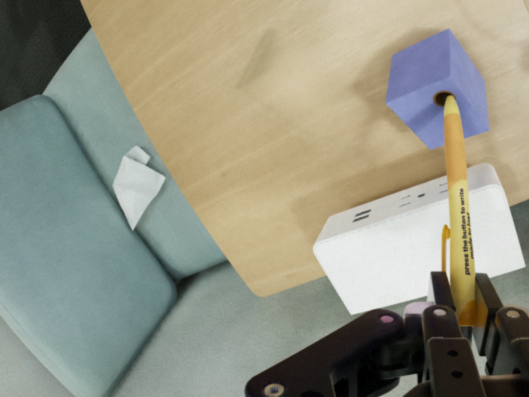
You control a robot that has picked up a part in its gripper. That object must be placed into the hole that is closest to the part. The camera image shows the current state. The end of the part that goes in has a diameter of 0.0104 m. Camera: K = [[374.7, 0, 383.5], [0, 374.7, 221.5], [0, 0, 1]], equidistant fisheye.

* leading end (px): [450, 97]
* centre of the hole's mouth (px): [444, 99]
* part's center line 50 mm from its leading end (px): [456, 169]
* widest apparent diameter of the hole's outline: 19 px
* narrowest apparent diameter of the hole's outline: 13 px
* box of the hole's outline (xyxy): [435, 92, 453, 105]
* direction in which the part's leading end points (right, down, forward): [0.03, -0.91, 0.41]
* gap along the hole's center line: 1.5 mm
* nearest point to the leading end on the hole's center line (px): [444, 100]
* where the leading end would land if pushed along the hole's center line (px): [450, 95]
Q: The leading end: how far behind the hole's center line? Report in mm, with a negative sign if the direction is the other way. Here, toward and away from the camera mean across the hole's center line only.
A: -2.9
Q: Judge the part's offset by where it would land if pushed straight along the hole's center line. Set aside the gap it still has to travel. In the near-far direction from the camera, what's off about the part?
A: It's too near the camera.
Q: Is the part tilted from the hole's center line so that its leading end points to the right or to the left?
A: left
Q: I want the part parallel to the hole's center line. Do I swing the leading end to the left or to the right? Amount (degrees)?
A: right, 4°
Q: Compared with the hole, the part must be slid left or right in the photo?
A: Left
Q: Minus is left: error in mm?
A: 3.4 mm
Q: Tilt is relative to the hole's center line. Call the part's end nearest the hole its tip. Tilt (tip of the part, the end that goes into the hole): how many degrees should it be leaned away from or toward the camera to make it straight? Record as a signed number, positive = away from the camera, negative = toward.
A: 3°
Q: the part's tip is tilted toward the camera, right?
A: yes
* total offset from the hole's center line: 4.4 mm
